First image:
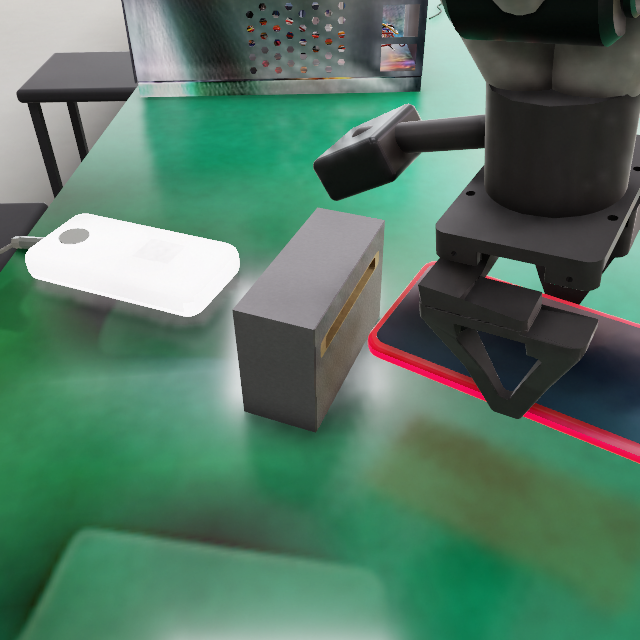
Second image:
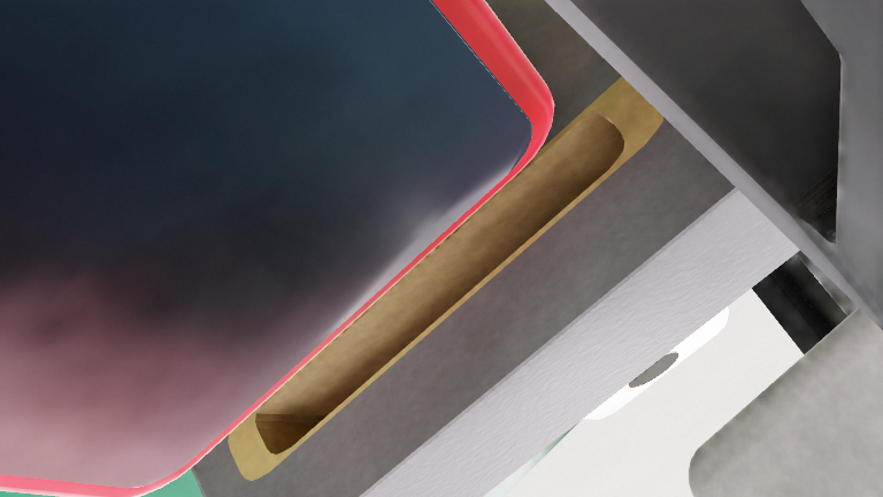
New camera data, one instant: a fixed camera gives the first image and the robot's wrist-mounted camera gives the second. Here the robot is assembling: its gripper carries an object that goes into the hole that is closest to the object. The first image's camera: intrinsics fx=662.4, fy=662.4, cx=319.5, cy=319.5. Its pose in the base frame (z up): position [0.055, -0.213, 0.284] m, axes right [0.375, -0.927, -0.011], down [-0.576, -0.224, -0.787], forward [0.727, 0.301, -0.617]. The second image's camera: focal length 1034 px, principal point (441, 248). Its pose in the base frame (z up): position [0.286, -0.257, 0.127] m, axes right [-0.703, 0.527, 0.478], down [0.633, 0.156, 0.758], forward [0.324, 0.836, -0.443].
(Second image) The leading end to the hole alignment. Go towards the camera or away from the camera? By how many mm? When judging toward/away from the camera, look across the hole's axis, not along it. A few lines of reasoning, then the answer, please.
The second image: leading end at (342, 303), hole at (424, 295)
The first image: leading end at (397, 301), hole at (352, 299)
Let g be the gap along the axis, d the offset away from the second image's camera, and s the offset downward in the second image
s ≈ 3.8 mm
In the second image it looks 11.2 mm out along the axis: 0.55 g + 0.83 d - 0.02 s = 11.2
In the first image it looks 25.0 mm out along the axis: 0.97 g + 0.26 d + 0.04 s = 25.0
Solving: g = 26.7 mm, d = -4.1 mm
So: 4.1 mm away

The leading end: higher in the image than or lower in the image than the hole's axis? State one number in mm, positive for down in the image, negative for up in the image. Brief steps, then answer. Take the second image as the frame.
Leading end at (342, 303), hole at (424, 295)
Gap along the axis ≈ 26.9 mm
Pushed straight in, it lands at (441, 322)
Its miss has a component of 23.1 px down in the image
Scale that way ≈ 6.02 px/mm
Offset = 23.1 / 6.02 = 3.8 mm
So: 3.8

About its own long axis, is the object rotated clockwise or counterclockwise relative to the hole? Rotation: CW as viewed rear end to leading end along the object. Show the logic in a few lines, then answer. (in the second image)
Across its leading end, its midline runs from (163, 466) to (534, 131)
Matched to the hole, that would run from (153, 447) to (548, 148)
So it's rolled about 6° counterclockwise
So: Counterclockwise

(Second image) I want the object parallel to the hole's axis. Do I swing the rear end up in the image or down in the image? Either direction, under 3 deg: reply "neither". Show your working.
Leading end at (342, 303)
50 mm back along its center line: (106, 190)
If it were straight, that would be at (48, 249)
The difference has a component of 69.1 px up in the image
At about 9.82 px/mm, that's 69.1 / 9.82 = 7.0 mm
Its rear end leans asin(7.0 / 50) = 8° that way, so its leading end points down in the image
So: Down

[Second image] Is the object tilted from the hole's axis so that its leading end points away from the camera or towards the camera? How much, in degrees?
7 deg away

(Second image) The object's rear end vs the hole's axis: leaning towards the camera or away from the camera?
Towards
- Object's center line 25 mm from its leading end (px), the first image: (438, 315)
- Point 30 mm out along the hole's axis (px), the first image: (402, 310)
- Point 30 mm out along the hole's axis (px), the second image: (311, 270)
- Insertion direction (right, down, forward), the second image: [0.53, 0.16, 0.84]
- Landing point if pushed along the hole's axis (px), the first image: (352, 291)
